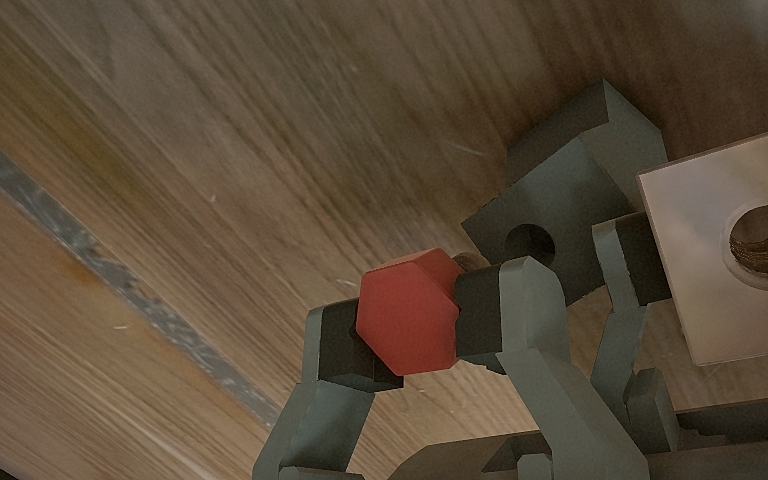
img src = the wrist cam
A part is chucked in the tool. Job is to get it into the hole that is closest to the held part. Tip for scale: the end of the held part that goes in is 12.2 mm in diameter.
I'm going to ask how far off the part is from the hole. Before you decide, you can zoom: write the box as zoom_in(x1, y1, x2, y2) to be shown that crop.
zoom_in(360, 120, 620, 380)
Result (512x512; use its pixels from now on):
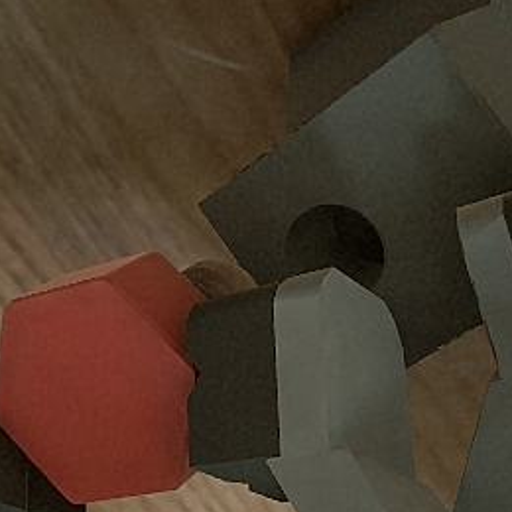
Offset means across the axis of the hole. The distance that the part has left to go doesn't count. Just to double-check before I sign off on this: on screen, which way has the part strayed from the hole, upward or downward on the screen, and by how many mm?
Downward, 4.1 mm
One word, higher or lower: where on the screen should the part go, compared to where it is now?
higher
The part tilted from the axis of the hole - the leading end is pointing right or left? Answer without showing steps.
right
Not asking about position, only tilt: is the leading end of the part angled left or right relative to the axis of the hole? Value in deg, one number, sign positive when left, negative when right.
-1.5
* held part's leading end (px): (222, 305)
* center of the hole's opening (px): (333, 253)
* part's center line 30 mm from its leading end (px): (104, 384)
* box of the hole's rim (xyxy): [284, 204, 384, 302]
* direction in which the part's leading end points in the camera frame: [0.52, -0.23, 0.82]
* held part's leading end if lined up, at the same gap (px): (295, 284)
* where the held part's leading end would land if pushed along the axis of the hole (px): (265, 274)
